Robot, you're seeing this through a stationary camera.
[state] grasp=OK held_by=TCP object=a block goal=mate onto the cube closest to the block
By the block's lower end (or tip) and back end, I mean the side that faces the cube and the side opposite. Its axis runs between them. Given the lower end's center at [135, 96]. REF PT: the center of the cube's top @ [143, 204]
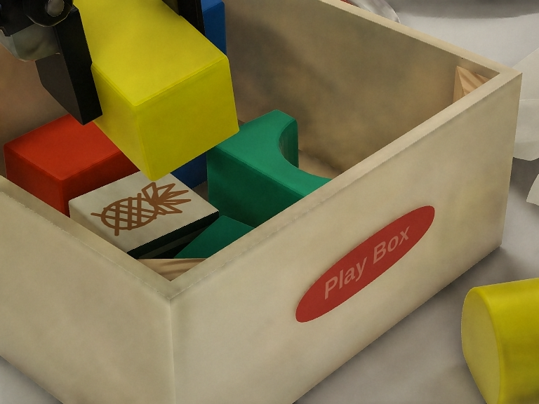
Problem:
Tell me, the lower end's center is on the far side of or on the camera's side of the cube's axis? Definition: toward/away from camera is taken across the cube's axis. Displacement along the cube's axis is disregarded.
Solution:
far side
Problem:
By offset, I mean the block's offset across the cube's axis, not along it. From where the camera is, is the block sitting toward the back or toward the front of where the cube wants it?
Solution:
back
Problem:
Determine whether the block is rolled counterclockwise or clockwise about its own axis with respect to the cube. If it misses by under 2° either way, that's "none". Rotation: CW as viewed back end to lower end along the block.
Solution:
none
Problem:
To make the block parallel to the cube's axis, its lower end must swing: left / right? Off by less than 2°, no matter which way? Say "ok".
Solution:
left
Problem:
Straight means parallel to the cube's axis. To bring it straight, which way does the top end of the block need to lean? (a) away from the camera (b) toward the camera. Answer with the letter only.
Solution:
a
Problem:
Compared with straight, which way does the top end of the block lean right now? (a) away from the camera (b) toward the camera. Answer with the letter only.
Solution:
b
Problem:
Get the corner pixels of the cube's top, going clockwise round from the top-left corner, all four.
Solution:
[65, 199], [159, 161], [221, 210], [125, 253]
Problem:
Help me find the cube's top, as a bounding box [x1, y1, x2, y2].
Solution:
[65, 161, 221, 253]
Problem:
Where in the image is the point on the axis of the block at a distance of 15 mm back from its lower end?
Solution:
[127, 56]
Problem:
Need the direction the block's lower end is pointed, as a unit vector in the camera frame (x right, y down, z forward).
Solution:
[0.05, 0.65, 0.76]
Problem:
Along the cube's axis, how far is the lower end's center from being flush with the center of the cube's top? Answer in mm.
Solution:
24 mm
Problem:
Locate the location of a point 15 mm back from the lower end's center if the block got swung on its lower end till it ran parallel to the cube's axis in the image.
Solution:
[131, 48]
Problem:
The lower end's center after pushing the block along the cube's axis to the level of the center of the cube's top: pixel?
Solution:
[141, 168]
